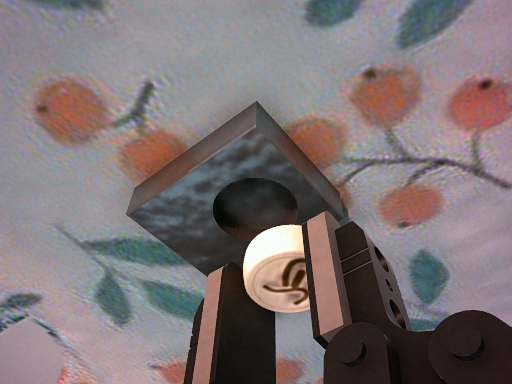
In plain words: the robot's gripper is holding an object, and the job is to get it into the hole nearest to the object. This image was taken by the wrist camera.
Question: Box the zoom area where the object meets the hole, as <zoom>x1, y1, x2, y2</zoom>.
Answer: <zoom>150, 70, 440, 360</zoom>
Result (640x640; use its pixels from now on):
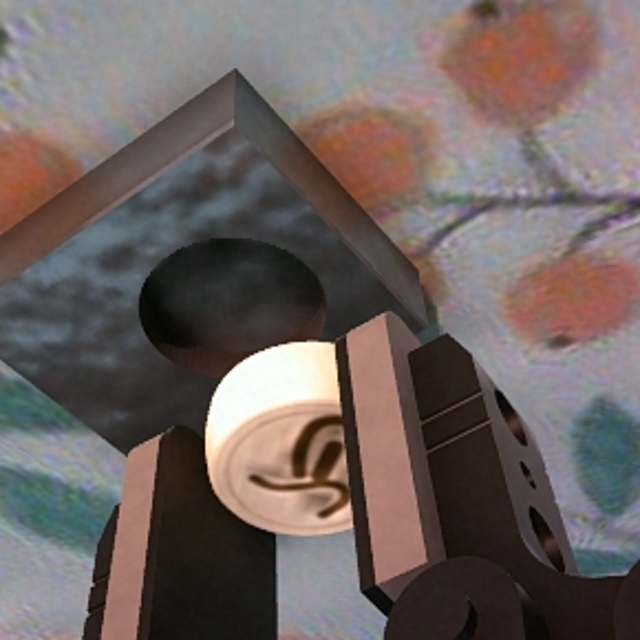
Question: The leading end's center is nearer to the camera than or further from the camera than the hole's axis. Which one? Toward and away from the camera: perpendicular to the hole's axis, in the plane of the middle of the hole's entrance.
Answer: Nearer
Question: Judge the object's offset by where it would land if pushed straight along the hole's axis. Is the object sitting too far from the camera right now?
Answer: No
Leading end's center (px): (306, 412)
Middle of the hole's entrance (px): (232, 312)
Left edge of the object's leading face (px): (209, 414)
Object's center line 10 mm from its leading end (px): (311, 472)
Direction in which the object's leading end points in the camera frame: [0.00, -0.60, 0.80]
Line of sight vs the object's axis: 44.6°
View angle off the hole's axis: 41.6°
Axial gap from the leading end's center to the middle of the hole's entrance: 24.9 mm
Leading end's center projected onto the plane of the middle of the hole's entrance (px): (300, 284)
